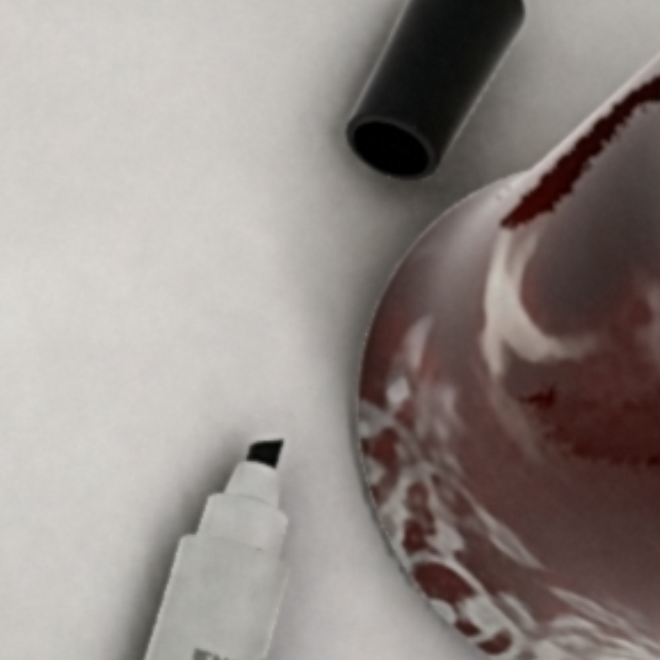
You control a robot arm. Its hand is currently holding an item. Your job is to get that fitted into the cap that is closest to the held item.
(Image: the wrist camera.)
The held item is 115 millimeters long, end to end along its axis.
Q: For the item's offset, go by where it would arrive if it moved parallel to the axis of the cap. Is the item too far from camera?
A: No
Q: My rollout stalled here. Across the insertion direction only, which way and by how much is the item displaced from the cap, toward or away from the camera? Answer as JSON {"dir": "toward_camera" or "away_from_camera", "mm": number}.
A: {"dir": "toward_camera", "mm": 2.4}
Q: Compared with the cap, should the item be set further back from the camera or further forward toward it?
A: Further back
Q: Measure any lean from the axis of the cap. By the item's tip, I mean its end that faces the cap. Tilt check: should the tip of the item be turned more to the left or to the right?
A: right
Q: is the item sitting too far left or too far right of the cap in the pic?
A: too far right
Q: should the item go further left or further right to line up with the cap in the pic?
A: further left
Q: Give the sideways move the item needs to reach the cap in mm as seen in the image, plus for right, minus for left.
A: -5.7 mm
